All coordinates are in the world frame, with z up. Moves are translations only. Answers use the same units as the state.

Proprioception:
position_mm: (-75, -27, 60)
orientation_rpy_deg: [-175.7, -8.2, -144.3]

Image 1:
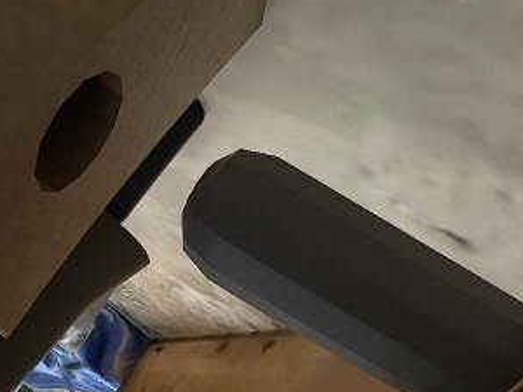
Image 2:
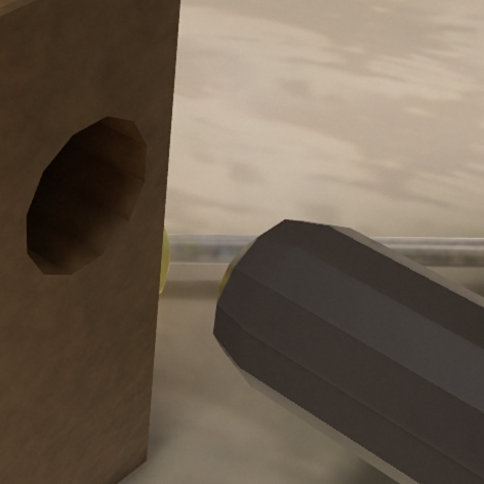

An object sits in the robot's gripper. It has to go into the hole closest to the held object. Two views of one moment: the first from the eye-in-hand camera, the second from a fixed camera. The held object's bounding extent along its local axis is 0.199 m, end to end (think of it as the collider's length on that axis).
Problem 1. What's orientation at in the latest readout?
[-175.7, -8.2, -144.3]
